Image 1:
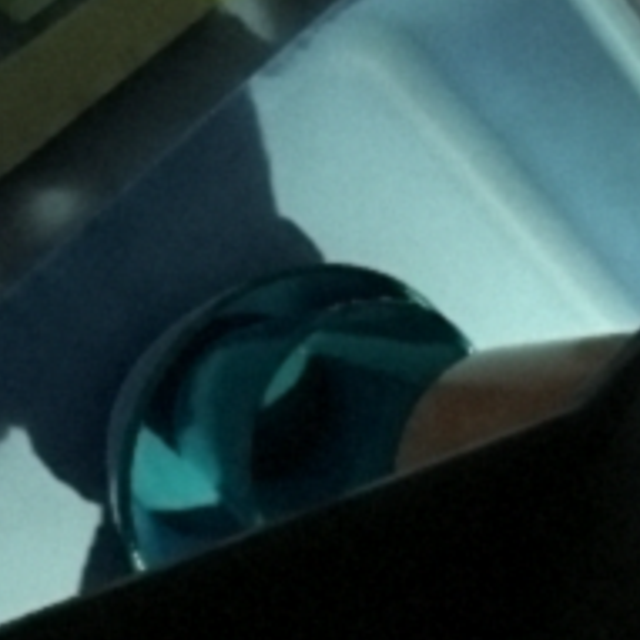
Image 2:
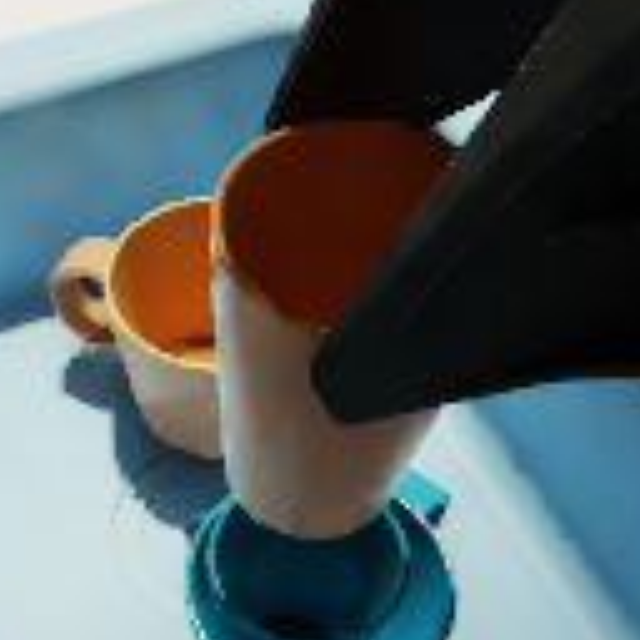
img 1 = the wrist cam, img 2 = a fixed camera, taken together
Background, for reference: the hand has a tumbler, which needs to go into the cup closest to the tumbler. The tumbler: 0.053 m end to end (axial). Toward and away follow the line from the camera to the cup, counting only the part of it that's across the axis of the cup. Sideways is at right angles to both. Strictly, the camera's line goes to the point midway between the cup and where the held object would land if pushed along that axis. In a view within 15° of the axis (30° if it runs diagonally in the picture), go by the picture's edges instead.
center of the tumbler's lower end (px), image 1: [498, 465]
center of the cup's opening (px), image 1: [380, 438]
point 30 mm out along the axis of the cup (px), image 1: [493, 469]
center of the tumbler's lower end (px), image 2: [309, 468]
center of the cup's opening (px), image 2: [309, 556]
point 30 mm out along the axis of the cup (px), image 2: [330, 463]
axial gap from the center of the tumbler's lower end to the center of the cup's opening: 26 mm
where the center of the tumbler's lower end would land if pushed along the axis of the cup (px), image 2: [293, 547]
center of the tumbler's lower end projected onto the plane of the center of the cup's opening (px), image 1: [402, 439]
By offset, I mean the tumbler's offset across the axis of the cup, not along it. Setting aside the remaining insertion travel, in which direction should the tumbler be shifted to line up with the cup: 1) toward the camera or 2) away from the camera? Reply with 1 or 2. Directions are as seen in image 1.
1
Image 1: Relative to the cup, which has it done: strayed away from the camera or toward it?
away
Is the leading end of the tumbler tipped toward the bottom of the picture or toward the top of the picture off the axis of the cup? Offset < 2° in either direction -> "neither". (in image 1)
neither
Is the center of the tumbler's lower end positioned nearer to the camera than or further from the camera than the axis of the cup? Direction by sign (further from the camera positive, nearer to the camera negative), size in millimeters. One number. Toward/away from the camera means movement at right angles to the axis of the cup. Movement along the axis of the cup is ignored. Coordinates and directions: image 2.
1
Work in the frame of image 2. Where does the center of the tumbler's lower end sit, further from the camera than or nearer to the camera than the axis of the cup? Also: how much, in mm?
1 mm further
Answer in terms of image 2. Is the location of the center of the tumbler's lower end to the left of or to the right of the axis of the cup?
left
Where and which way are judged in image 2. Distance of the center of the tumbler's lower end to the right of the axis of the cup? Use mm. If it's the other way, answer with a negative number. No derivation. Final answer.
-3
